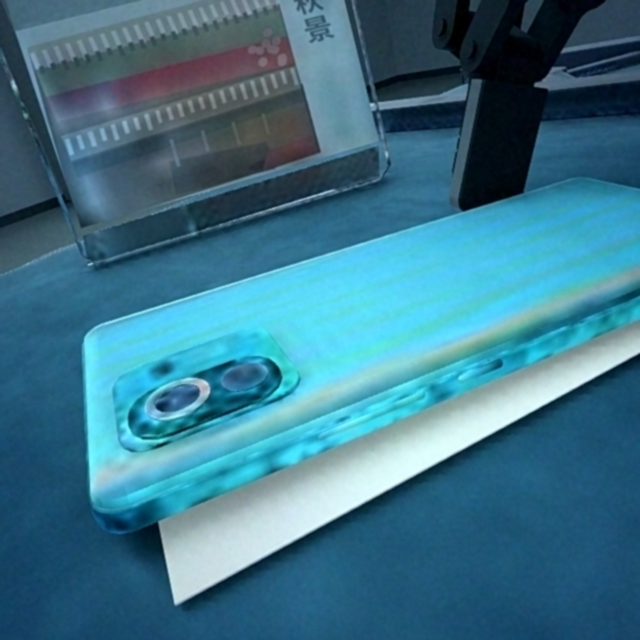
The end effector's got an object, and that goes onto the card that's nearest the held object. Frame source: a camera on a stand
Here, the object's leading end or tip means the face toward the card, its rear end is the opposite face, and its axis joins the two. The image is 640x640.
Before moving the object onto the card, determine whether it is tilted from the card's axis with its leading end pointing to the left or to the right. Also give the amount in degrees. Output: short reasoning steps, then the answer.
Leading end at (416, 307)
10 mm back along its center line: (412, 270)
If it were straight, that would be at (410, 270)
The difference has a component of 2.1 px to the right
At about 4.25 px/mm, that's 2.1 / 4.25 = 0.5 mm
Its rear end leans asin(0.5 / 10) = 3° that way, so its leading end points to the left
Answer: 3° left

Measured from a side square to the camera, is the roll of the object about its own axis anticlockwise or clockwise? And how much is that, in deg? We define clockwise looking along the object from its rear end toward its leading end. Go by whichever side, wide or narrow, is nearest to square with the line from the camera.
26° anticlockwise

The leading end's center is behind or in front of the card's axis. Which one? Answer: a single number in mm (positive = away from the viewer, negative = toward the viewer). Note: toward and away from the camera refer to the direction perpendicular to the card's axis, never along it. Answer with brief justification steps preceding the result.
Leading end at (416, 307), card at (417, 321)
Gap along the axis ≈ 4.2 mm
Pushed straight on, it lands at (419, 321)
Its miss has a component of 0.9 px toward the viewer
Scale that way ≈ 1.89 px/mm
Offset = 0.9 / 1.89 = 0.5 mm
Answer: -0.5

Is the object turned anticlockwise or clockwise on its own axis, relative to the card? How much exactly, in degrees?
2° clockwise

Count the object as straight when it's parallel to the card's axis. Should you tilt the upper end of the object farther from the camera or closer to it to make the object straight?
farther

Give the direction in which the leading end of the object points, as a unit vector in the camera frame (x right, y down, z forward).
[0.18, 0.86, 0.47]

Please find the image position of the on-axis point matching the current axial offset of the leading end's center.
(414, 306)
